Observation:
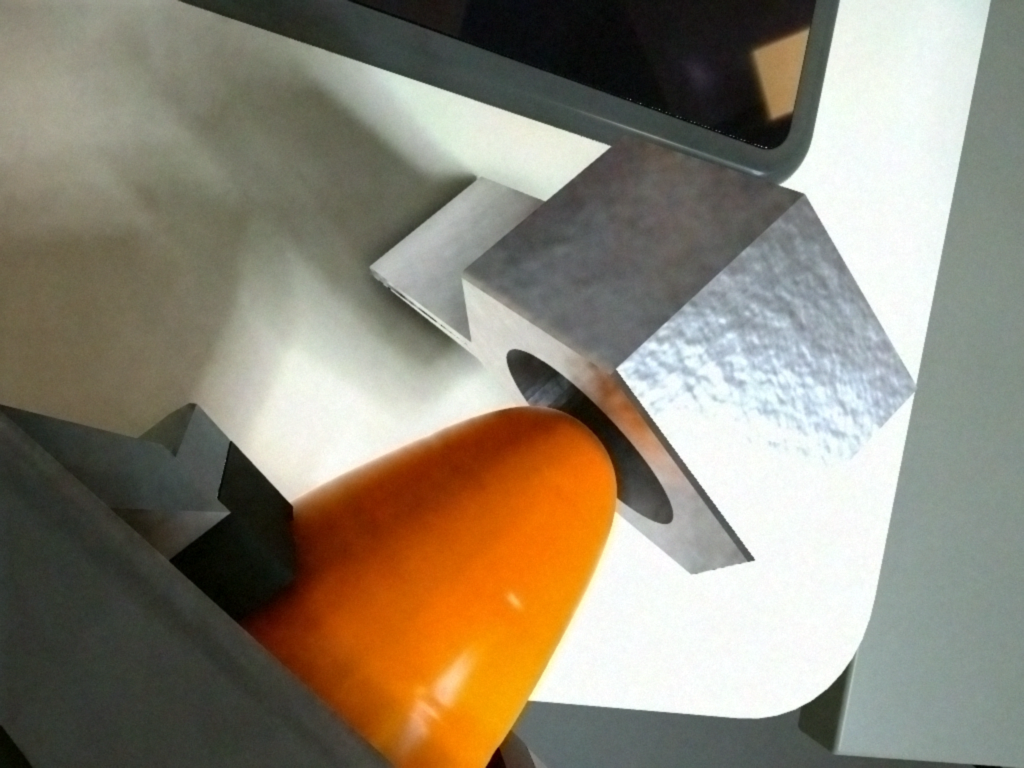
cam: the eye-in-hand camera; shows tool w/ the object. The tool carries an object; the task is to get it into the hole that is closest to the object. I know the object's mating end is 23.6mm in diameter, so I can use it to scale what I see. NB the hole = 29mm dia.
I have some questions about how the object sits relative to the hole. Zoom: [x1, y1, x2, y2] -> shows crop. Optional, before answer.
[190, 158, 800, 768]
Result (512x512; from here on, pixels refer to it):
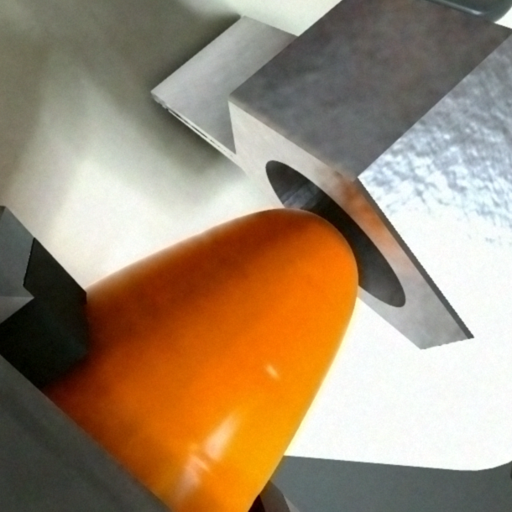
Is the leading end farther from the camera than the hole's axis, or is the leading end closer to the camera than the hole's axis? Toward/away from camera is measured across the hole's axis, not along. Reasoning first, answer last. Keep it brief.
Leading end at (337, 232), hole at (331, 234)
Gap along the axis ≈ 1.0 mm
Pushed straight in, it lands at (342, 227)
Its miss has a component of 13.0 px closer to the camera
Scale that way ≈ 1.65 px/mm
Offset = 13.0 / 1.65 = 7.9 mm
Answer: closer
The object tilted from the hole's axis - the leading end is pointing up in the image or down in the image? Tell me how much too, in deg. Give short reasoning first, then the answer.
Leading end at (337, 232)
30 mm back along its center line: (169, 388)
If it were straight, that would be at (169, 389)
The difference has a component of 1.8 px up in the image
At about 7.92 px/mm, that's 1.8 / 7.92 = 0.2 mm
Its rear end leans asin(0.2 / 30) = 0° that way
Answer: 0°
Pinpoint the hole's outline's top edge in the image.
(265, 165)
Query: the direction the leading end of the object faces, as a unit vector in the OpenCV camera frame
[0.74, -0.65, 0.18]
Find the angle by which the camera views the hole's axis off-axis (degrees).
77°
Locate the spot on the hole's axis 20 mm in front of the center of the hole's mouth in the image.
(232, 328)
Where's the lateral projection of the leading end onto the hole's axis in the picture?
(327, 239)
